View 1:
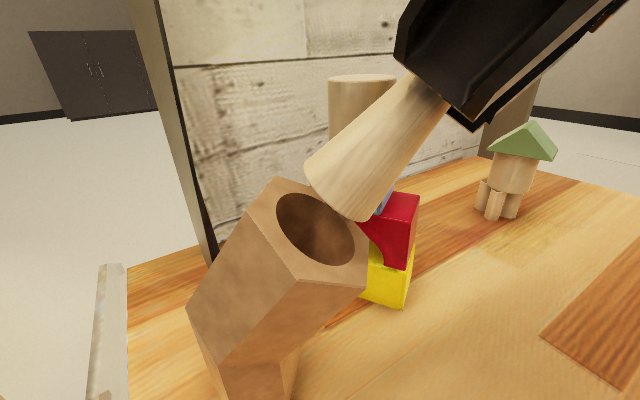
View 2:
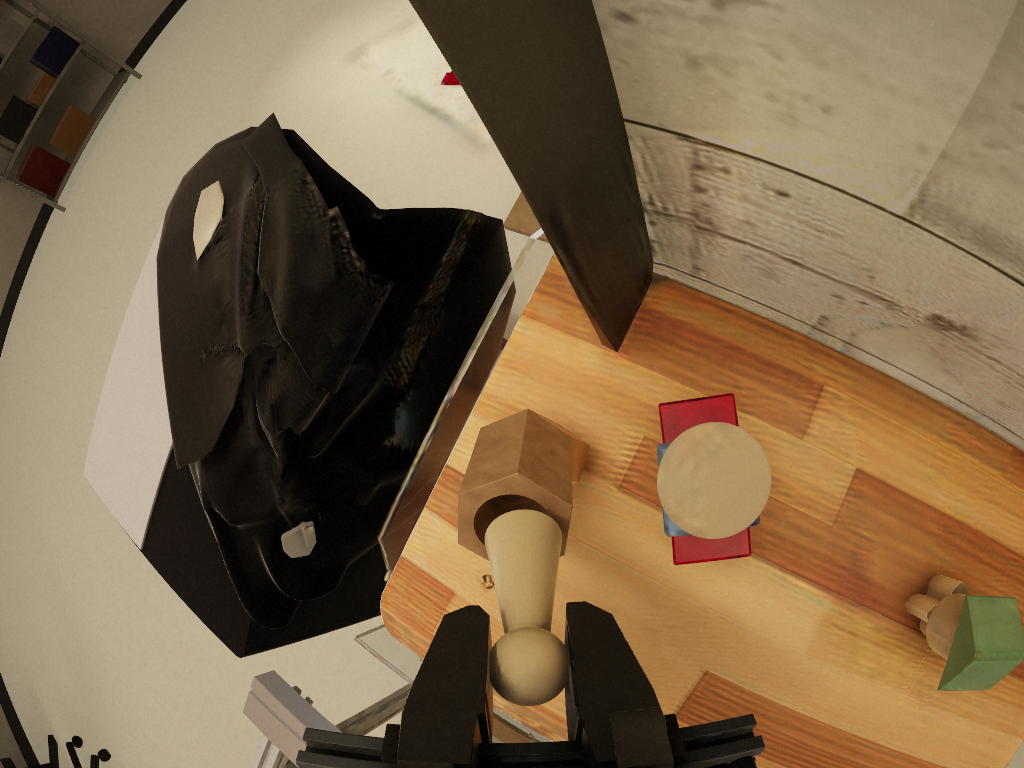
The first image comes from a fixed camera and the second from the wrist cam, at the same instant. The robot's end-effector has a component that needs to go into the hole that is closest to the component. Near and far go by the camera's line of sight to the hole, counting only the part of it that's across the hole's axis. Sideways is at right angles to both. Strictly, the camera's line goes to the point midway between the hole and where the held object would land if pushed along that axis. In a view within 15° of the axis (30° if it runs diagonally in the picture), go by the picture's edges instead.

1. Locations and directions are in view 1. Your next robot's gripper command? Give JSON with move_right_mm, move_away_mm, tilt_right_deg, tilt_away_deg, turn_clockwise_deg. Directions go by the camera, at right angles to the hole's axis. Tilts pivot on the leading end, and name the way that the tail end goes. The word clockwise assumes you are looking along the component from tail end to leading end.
{"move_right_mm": 2.3, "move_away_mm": -5.1, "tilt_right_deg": -3, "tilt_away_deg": -5, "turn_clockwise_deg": 0}
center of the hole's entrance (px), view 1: (317, 226)
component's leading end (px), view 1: (336, 190)
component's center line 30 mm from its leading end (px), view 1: (414, 105)
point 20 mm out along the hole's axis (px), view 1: (359, 176)
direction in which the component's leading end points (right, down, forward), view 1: [-0.61, 0.68, 0.41]
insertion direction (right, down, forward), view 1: [-0.54, 0.68, 0.49]
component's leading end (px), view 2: (523, 538)
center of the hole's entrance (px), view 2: (512, 527)
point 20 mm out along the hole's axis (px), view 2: (506, 566)
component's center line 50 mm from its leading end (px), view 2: (529, 669)
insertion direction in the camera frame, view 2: [0.09, -0.37, 0.93]
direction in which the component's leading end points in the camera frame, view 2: [-0.01, -0.39, 0.92]
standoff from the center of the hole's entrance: 10 mm
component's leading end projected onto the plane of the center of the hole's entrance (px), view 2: (525, 519)
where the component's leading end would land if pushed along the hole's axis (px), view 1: (317, 214)

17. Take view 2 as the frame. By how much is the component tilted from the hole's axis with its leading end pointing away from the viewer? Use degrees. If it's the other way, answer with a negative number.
-1

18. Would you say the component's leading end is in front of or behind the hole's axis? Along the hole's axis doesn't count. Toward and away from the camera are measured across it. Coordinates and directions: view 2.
in front

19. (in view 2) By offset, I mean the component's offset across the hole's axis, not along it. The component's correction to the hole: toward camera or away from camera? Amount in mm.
Away from camera, 4 mm.
